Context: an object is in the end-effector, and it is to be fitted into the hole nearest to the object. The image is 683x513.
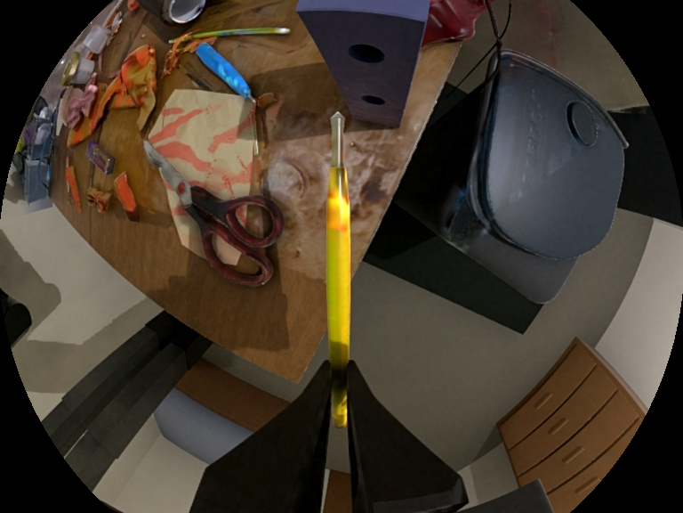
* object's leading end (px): (337, 111)
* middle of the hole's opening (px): (366, 54)
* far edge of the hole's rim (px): (363, 62)
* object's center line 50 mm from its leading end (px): (338, 262)
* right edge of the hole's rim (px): (384, 59)
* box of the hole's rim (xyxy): [347, 44, 385, 63]
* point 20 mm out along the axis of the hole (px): (353, 105)
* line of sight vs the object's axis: 75°
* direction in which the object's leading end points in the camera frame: [0.00, -0.94, -0.34]
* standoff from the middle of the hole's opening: 23.1 mm
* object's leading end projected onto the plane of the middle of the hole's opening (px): (352, 52)
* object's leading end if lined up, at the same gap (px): (351, 113)
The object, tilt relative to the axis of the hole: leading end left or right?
left
